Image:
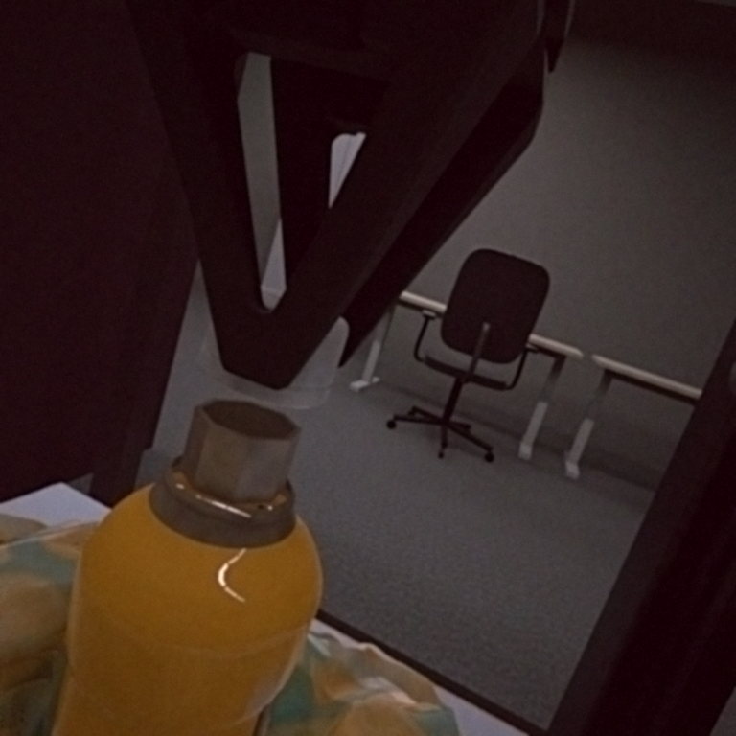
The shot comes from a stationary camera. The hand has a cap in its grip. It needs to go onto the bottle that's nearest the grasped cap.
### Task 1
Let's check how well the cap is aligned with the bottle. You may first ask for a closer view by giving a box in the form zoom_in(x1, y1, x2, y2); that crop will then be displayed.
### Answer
zoom_in(180, 300, 400, 520)
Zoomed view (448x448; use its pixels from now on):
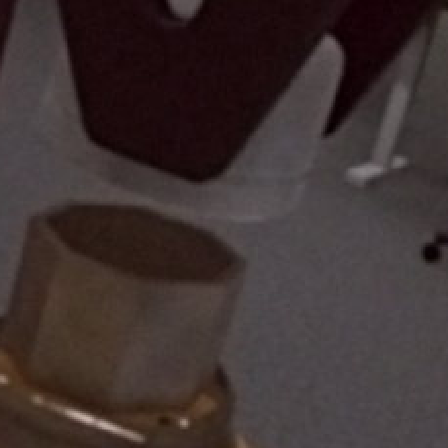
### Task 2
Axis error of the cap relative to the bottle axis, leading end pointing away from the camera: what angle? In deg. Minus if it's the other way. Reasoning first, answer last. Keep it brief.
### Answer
If it were straight, the cap would be seen about 75° from end-on
It's seen about 72° from end-on
Its rear end leans 75 - 72 = 3° toward the camera, so its leading end points away from the camera
So: 3
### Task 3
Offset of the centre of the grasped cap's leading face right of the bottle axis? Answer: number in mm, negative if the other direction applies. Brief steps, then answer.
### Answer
Leading end at [171, 160], bottle at [143, 240]
Gap along the axis ≈ 10.5 mm
Pushed straight on, it lands at [148, 242]
Its miss has a component of 5.0 px right
Scale that way ≈ 8.61 px/mm
Offset = 5.0 / 8.61 = 0.6 mm
So: 0.6
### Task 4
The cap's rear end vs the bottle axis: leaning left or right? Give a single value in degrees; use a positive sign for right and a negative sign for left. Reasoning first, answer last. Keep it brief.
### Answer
Leading end at [171, 160]
10 mm back along its center line: [197, 81]
If it were straight, that would be at [194, 79]
The difference has a component of 3.8 px right
At about 8.89 px/mm, that's 3.8 / 8.89 = 0.4 mm
Its rear end leans asin(0.4 / 10) = 2° that way, so its leading end points left
So: 2
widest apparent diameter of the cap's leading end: 274 px
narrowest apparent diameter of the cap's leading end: 84 px
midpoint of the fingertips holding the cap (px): [222, 142]
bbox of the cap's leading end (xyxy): [35, 107, 298, 221]
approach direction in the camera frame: [-0.30, 0.93, 0.19]
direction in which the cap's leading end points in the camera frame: [-0.35, 0.91, 0.23]
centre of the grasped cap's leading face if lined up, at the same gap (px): [166, 158]
